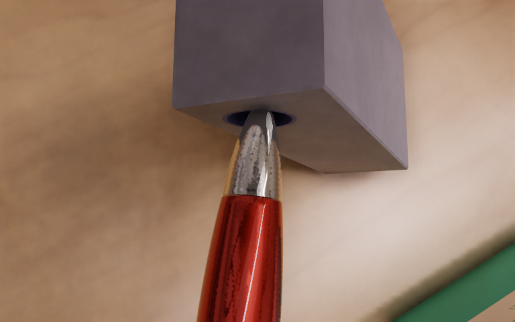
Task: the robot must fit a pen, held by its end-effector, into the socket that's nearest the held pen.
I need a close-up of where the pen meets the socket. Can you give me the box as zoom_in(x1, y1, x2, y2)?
zoom_in(90, 0, 400, 310)
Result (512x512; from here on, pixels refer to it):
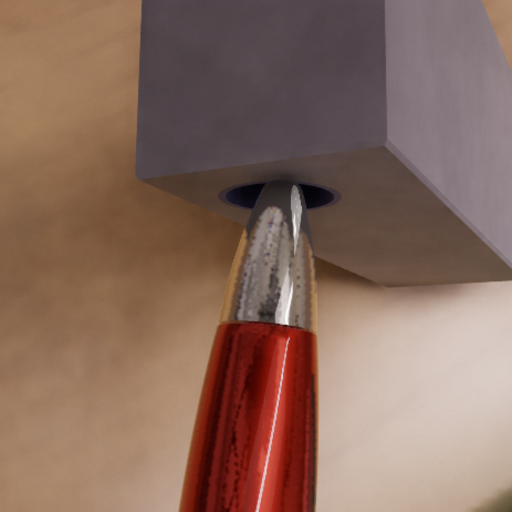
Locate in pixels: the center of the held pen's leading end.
(283, 184)
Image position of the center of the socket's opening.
(279, 197)
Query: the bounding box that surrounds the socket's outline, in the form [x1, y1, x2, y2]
[225, 182, 333, 210]
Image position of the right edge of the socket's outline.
(334, 198)
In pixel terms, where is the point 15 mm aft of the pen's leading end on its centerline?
(268, 328)
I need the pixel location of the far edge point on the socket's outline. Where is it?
(279, 210)
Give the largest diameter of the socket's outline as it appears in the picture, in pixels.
108 px
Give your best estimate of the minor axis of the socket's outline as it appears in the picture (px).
28 px
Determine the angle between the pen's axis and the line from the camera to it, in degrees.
72°
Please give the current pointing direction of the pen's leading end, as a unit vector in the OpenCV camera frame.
[0.10, -0.97, 0.20]
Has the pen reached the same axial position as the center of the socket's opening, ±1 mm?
yes
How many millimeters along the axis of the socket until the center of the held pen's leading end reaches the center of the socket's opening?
0.5 mm
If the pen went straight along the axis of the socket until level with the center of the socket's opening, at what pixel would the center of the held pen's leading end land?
(283, 179)
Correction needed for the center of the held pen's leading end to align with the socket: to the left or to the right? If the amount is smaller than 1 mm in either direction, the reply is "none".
none
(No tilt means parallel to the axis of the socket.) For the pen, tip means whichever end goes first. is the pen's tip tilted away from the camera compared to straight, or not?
yes
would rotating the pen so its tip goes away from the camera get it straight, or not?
no
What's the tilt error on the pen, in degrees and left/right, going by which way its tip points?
5° right
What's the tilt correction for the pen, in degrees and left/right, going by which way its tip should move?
5° left
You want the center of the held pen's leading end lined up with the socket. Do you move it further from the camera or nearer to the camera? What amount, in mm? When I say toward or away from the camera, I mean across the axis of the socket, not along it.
further, 7.3 mm
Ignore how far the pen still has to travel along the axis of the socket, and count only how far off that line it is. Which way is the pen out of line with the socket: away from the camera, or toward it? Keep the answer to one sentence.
It is out of line toward the camera.
